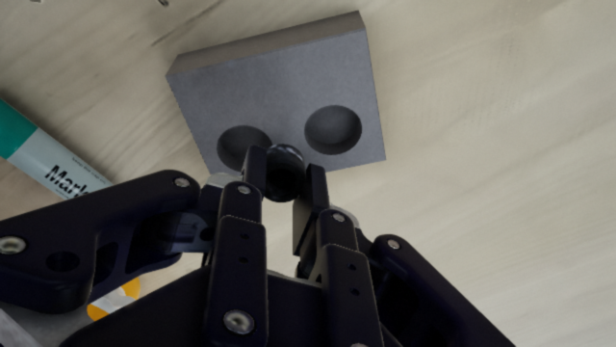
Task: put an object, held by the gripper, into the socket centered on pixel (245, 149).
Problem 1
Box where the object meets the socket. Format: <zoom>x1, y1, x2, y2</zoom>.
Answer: <zoom>130, 30, 380, 280</zoom>
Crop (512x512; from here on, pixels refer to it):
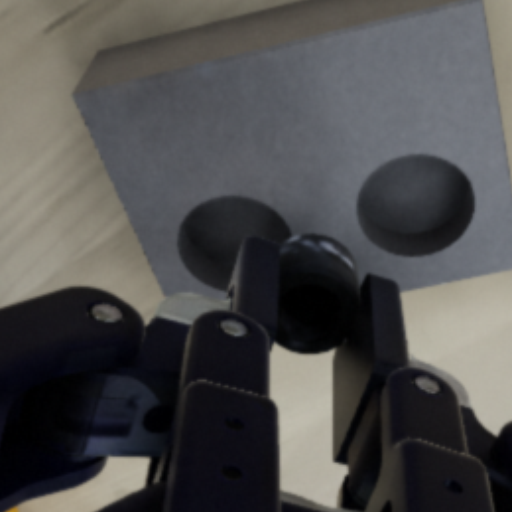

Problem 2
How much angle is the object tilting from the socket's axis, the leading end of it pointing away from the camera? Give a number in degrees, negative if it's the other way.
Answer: 9.4

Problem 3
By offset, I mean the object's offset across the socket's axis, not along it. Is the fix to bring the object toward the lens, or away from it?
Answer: Away from the lens, 3 mm.

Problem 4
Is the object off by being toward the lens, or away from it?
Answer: Toward the lens, 3 mm.

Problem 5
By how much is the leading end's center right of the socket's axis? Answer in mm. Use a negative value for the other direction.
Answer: 17

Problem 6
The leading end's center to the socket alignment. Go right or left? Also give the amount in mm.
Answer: left, 17 mm

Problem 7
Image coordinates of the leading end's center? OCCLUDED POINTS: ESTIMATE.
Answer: (311, 277)

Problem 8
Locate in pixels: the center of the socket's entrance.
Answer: (235, 246)

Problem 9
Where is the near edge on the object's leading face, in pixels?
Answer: (317, 233)

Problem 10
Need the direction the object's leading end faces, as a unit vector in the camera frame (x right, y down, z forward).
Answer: [-0.03, -0.45, 0.89]

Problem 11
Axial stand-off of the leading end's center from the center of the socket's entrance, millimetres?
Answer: 13 mm

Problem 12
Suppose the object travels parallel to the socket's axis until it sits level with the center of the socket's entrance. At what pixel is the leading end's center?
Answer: (312, 244)

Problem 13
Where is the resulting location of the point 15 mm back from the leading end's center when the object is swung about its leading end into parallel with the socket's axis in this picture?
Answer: (309, 320)

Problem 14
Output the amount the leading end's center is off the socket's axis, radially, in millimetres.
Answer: 17 mm
